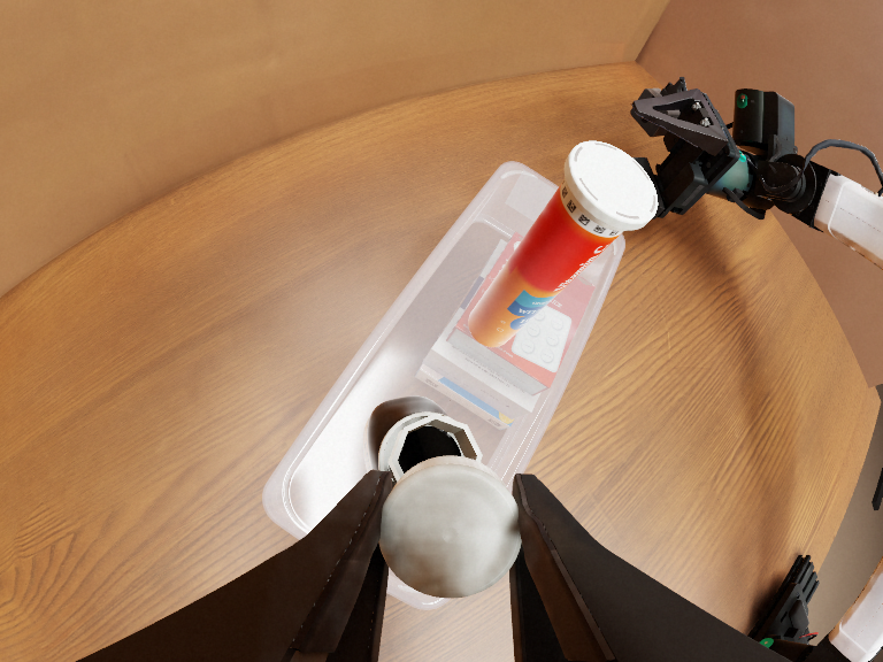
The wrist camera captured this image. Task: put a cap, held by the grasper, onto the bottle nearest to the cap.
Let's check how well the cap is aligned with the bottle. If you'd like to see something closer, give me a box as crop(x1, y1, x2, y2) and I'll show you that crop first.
crop(250, 300, 600, 650)
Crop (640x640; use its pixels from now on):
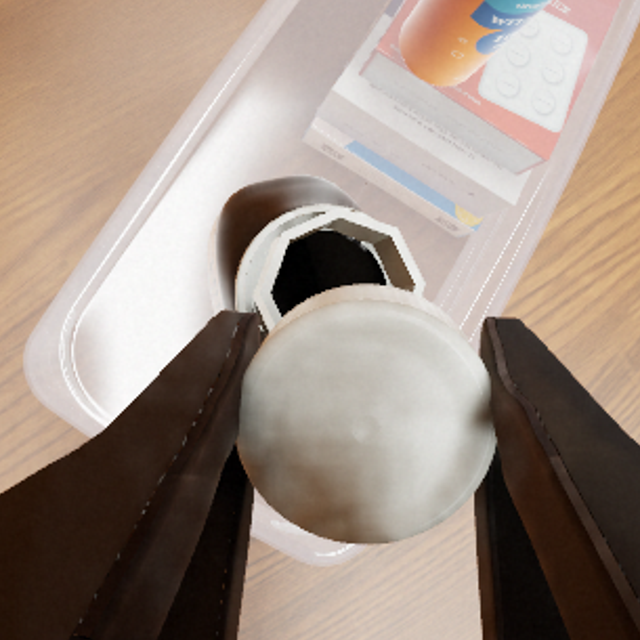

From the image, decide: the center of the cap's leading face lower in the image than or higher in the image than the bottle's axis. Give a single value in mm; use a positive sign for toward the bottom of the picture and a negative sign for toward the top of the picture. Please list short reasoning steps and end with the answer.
Leading end at (366,397), bottle at (344,289)
Gap along the axis ≈ 13.1 mm
Pushed straight on, it lands at (345,389)
Its miss has a component of 100.4 px toward the bottom of the picture
Scale that way ≈ 6.79 px/mm
Offset = 100.4 / 6.79 = 14.8 mm
=> 14.8

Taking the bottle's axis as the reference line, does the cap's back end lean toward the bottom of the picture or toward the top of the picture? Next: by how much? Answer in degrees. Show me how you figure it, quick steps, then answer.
Leading end at (366,397)
10 mm back along its center line: (366,417)
If it were straight, that would be at (386,405)
The difference has a component of 11.7 px toward the bottom of the picture
At about 8.39 px/mm, that's 11.7 / 8.39 = 1.4 mm
Its back end leans asin(1.4 / 10) = 8° that way, so its leading end points toward the top of the picture
=> 8 degrees down

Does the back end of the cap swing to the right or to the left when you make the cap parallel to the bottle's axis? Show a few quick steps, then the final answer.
Leading end at (366,397)
10 mm back along its center line: (366,417)
If it were straight, that would be at (386,405)
The difference has a component of 19.0 px to the left
At about 8.5 px/mm, that's 19.0 / 8.5 = 2.2 mm
Its back end leans asin(2.2 / 10) = 13° that way, so its leading end points to the right
=> right

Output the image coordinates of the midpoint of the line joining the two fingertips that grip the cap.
(366,360)

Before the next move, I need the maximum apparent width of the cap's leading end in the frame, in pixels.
233

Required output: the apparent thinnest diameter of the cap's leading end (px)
219

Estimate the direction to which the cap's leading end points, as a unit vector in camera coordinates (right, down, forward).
[0.02, 0.21, 0.98]

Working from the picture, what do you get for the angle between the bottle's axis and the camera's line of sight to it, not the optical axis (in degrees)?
12

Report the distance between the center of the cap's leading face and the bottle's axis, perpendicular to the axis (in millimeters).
14.8

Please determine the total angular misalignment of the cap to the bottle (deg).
15
